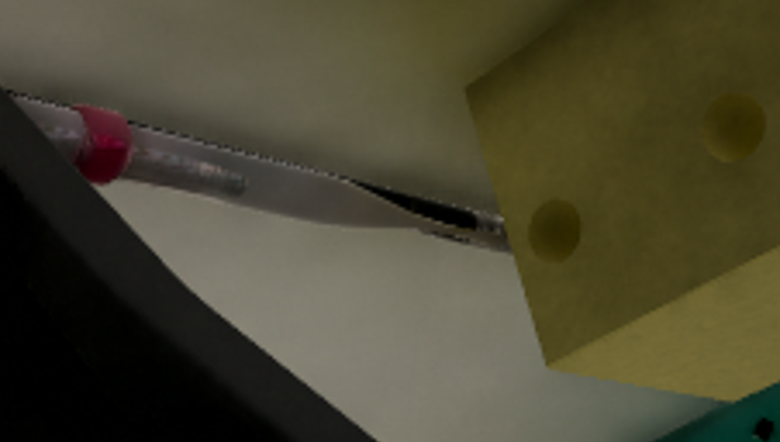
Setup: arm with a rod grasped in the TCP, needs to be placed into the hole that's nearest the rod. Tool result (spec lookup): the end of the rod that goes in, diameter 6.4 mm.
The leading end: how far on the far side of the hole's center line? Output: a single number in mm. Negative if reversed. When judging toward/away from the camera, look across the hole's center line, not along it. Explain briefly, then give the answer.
Leading end at (504, 243), hole at (554, 230)
Gap along the axis ≈ 3.7 mm
Pushed straight in, it lands at (521, 247)
Its miss has a component of 27.9 px away from the camera
Scale that way ≈ 5.64 px/mm
Offset = 27.9 / 5.64 = 4.9 mm
Answer: 4.9
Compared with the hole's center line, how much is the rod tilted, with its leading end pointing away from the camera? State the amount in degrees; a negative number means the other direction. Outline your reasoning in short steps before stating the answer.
If it were straight, the rod would be seen about 41° from end-on
It's seen about 40° from end-on
Its rear end leans 41 - 40 = 1° toward the camera, so its leading end points away from the camera
Answer: 1
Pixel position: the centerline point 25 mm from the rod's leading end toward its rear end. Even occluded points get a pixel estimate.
(381, 213)
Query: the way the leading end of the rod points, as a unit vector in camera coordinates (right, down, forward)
[0.74, 0.25, 0.62]
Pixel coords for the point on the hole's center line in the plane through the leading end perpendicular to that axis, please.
(537, 226)
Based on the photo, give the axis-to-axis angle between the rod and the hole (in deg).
1
